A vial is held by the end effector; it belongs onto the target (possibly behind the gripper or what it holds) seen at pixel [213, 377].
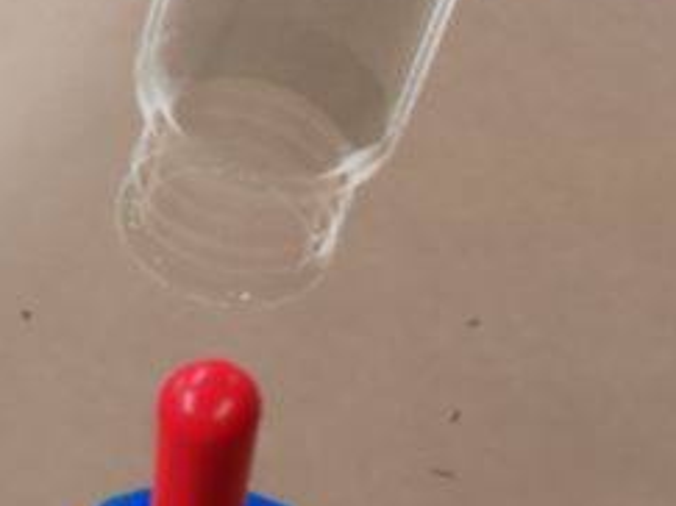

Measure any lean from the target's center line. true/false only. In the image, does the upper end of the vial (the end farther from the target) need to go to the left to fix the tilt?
true
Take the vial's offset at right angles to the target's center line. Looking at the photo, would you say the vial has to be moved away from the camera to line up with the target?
Yes
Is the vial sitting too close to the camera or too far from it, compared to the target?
Too close
